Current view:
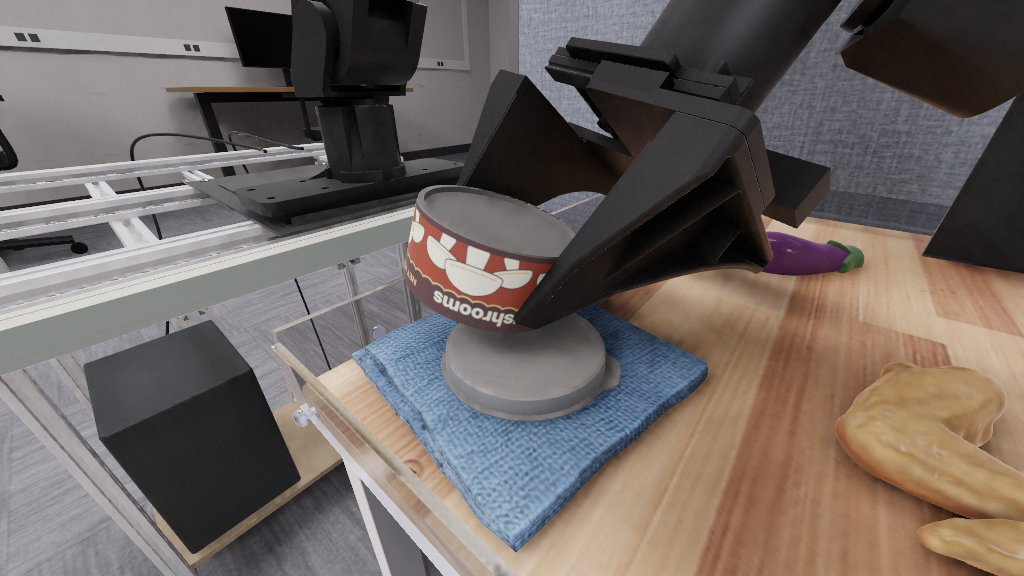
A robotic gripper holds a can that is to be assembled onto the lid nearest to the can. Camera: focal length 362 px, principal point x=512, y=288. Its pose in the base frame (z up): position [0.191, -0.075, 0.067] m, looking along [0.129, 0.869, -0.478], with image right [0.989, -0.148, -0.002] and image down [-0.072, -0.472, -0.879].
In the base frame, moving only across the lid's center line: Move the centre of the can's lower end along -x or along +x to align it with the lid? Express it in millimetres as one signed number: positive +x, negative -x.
14
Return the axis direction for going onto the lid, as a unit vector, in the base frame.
[0.00, 0.00, -1.00]
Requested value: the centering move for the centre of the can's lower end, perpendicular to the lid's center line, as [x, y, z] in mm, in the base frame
[14.2, -20.5, 0.0]
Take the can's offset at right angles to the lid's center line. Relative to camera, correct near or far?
Near
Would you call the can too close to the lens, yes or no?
No
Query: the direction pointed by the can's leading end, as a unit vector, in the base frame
[-0.29, 0.04, -0.96]
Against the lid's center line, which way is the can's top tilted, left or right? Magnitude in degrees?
Right, 17.1°
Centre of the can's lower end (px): x=483, y=283
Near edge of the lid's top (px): x=530, y=399
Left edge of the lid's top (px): x=445, y=341
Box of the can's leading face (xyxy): [403, 247, 556, 332]
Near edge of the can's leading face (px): x=479, y=328
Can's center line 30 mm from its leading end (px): x=503, y=217
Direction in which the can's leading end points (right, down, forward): [-0.29, 0.84, 0.45]
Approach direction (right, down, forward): [0.00, 0.88, 0.48]
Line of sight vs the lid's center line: 53.3°
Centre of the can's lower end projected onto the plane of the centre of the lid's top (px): x=484, y=315
